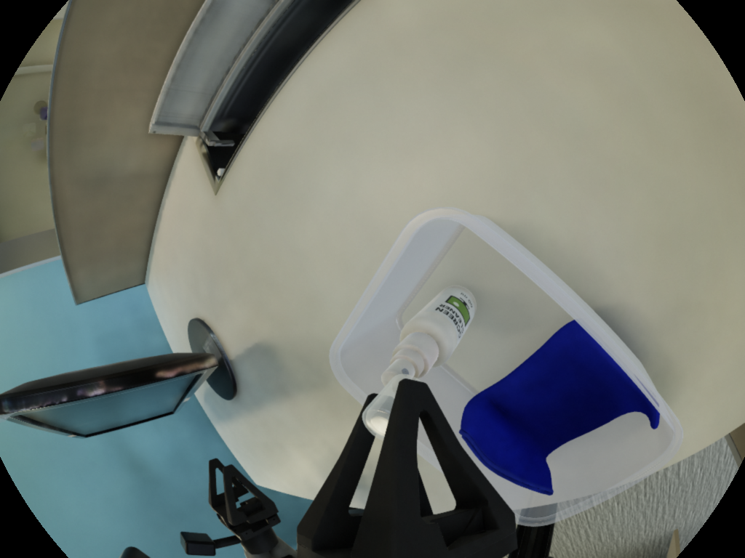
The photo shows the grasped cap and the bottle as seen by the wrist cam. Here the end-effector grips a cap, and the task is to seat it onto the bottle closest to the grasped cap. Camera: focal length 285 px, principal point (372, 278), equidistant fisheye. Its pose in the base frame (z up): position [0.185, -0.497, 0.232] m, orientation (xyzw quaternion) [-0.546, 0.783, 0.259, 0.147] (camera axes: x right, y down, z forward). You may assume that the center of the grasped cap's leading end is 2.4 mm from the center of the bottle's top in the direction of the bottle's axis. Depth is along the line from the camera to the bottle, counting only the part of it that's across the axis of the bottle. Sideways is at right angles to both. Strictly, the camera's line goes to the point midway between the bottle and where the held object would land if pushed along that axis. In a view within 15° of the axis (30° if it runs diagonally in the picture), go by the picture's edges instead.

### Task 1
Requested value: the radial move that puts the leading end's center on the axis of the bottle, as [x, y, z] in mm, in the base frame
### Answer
[4.5, 10.1, 0.0]
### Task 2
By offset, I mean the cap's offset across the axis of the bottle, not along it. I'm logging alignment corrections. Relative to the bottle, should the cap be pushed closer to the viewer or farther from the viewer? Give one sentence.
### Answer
It should be pushed farther from the viewer.
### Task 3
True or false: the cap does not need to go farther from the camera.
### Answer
False
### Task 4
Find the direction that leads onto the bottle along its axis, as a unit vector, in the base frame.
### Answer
[0.00, 0.00, -1.00]
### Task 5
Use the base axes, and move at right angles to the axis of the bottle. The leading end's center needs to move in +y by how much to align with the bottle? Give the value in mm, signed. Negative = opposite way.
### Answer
10.1
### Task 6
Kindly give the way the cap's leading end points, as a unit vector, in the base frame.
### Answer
[0.05, -0.04, -1.00]
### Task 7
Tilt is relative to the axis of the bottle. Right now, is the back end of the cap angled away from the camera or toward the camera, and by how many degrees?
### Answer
Away from the camera, 4 degrees
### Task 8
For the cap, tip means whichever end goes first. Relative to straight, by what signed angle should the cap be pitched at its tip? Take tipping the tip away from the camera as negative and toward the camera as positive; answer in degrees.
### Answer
-4°
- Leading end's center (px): (409, 391)
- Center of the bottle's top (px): (392, 382)
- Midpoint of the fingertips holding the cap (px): (396, 388)
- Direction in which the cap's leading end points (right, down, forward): [0.53, -0.30, 0.79]
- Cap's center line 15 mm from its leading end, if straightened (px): (395, 409)
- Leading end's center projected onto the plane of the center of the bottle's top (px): (411, 388)
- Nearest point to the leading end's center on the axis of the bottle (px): (389, 384)
